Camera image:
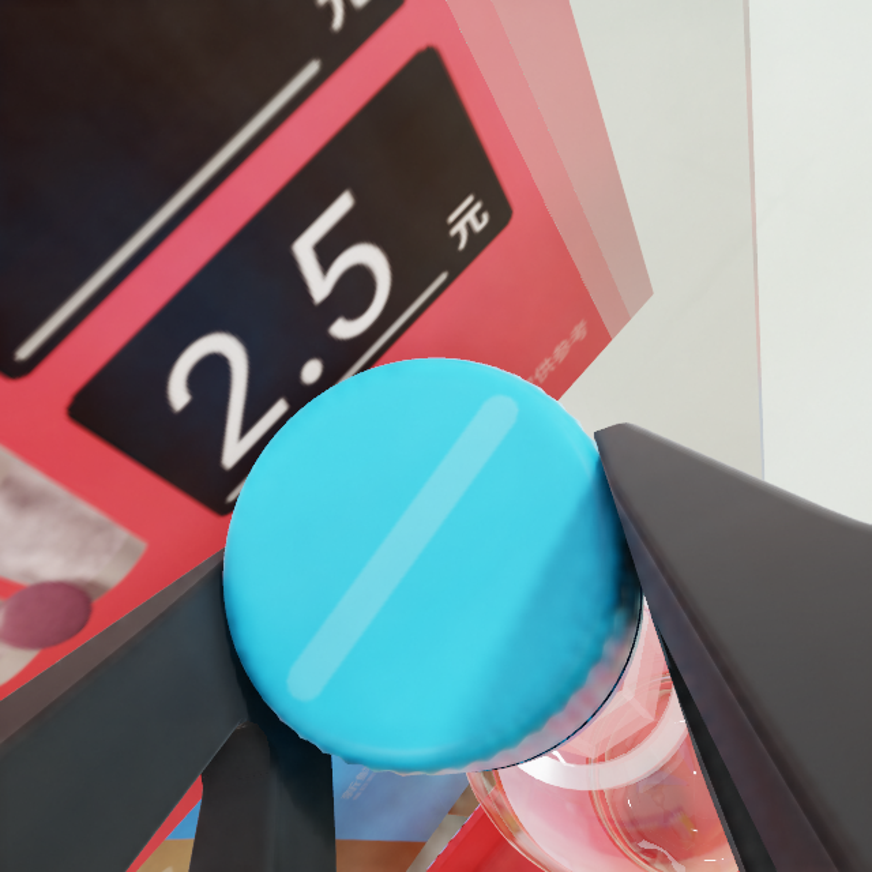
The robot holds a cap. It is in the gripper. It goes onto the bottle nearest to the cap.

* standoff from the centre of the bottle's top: 29.1 mm
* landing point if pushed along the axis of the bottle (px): (550, 660)
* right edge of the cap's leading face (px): (642, 576)
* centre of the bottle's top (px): (547, 635)
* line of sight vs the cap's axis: 16°

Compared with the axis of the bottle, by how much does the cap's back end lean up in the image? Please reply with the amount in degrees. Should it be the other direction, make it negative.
-7
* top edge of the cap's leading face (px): (466, 438)

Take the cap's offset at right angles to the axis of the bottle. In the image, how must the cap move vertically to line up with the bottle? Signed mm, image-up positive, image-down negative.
+3.0 mm

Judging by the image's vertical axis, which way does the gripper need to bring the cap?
Up
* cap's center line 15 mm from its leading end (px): (427, 559)
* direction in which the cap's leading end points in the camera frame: [0.27, 0.33, 0.90]
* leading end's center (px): (474, 592)
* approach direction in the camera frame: [0.35, 0.44, 0.83]

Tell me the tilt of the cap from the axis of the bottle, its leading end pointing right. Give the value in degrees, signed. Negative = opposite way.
-5
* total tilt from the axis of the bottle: 9°
